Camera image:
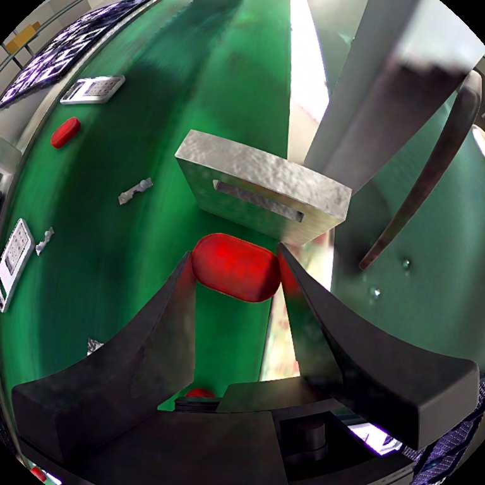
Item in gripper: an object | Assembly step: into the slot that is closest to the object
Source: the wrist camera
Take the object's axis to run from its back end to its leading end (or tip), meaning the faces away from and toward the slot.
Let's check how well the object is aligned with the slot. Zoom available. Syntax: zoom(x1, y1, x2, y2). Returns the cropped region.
zoom(120, 130, 320, 330)
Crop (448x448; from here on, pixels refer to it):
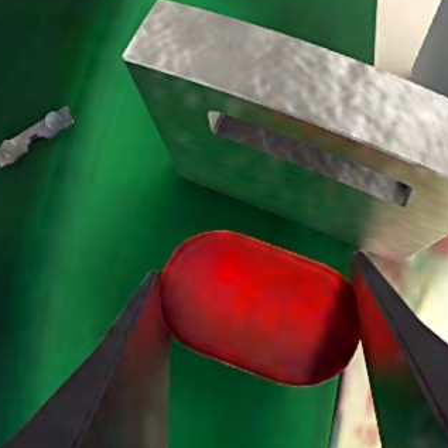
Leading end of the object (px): [281, 251]
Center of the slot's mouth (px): [310, 158]
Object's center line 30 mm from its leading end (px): [243, 354]
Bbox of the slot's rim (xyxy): [207, 112, 416, 205]
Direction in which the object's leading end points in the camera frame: [0.35, -0.92, 0.17]
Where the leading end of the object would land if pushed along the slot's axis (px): [312, 175]
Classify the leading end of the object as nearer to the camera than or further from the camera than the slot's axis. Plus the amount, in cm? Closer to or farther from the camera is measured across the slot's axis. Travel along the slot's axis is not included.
Further, 1.15 cm
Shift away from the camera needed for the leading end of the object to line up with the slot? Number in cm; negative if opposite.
-1.15
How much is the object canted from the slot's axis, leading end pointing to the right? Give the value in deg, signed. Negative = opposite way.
-1
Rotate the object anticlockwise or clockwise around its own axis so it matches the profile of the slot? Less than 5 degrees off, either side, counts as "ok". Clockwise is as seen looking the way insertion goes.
ok
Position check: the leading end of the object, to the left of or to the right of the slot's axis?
Right
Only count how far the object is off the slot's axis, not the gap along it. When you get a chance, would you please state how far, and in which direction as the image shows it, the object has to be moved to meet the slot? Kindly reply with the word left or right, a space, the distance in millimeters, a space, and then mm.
left 2.3 mm
